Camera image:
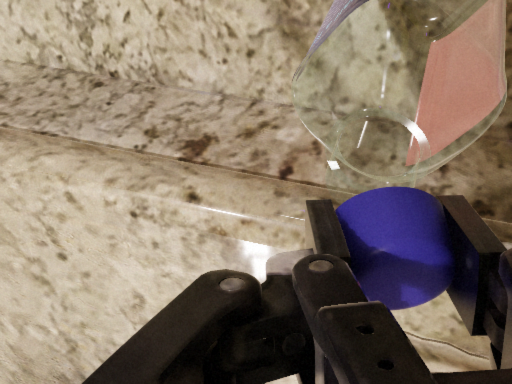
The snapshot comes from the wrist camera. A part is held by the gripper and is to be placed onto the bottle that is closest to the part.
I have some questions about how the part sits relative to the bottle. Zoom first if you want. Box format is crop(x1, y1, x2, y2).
crop(292, 100, 512, 320)
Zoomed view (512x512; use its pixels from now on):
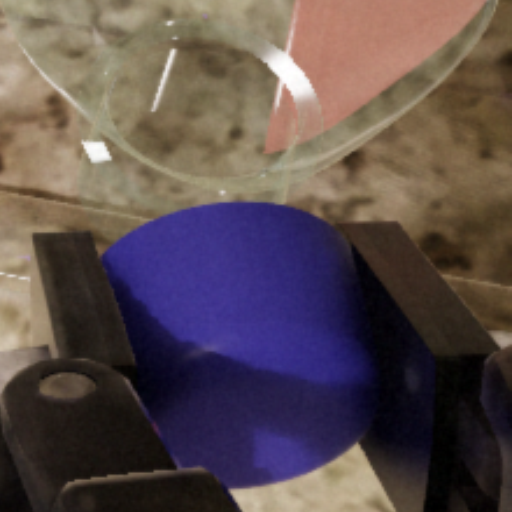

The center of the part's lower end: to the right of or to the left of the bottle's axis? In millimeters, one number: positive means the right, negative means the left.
7.0

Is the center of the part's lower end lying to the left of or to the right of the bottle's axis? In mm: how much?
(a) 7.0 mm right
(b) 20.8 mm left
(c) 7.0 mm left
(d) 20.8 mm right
a

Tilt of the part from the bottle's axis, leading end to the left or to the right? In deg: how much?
19° left

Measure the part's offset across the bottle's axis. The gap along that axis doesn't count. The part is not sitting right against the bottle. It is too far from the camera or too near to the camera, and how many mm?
Too far from the camera, by 1.5 mm.

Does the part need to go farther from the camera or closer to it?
Closer to the camera, by 1.5 mm.

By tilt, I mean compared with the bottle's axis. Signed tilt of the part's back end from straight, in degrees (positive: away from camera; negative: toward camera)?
+8°

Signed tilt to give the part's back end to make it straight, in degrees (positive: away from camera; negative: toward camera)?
-8°

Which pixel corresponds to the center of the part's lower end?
(216, 286)

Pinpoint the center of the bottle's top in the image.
(178, 194)

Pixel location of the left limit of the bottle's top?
(77, 170)

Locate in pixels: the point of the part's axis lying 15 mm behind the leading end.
(238, 395)

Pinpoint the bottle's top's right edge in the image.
(283, 218)

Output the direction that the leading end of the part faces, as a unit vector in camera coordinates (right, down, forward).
[-0.02, -0.76, 0.64]

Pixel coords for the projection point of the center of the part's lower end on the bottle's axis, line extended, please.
(160, 262)

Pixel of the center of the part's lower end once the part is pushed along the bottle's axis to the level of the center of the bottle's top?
(232, 216)

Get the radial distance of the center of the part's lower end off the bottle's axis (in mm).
7.1
